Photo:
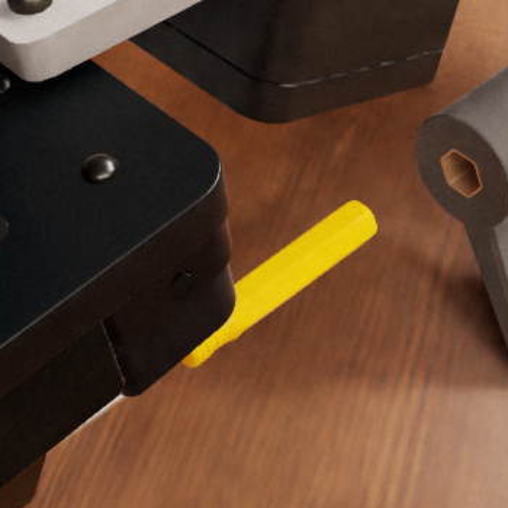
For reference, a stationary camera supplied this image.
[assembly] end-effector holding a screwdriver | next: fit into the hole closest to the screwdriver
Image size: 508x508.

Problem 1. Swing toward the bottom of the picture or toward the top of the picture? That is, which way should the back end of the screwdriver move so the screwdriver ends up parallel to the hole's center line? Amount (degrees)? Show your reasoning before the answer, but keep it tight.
Leading end at (366, 215)
50 mm back along its center line: (190, 343)
If it were straight, that would be at (188, 338)
The difference has a component of 4.9 px toward the bottom of the picture
At about 5.13 px/mm, that's 4.9 / 5.13 = 1.0 mm
Its back end leans asin(1.0 / 50) = 1° that way, so its leading end points toward the top of the picture
Answer: up, 1°

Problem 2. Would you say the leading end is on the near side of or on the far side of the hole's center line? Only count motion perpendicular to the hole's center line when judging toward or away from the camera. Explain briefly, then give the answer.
Leading end at (366, 215), hole at (461, 173)
Gap along the axis ≈ 26.5 mm
Pushed straight in, it lands at (446, 159)
Its miss has a component of 4.3 px to the far side
Scale that way ≈ 2.67 px/mm
Offset = 4.3 / 2.67 = 1.6 mm
Answer: far side
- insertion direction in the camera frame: [0.68, -0.50, 0.53]
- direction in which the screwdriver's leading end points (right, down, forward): [0.68, -0.52, 0.52]
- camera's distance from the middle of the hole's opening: 27.3 cm
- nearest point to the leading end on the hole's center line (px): (381, 230)
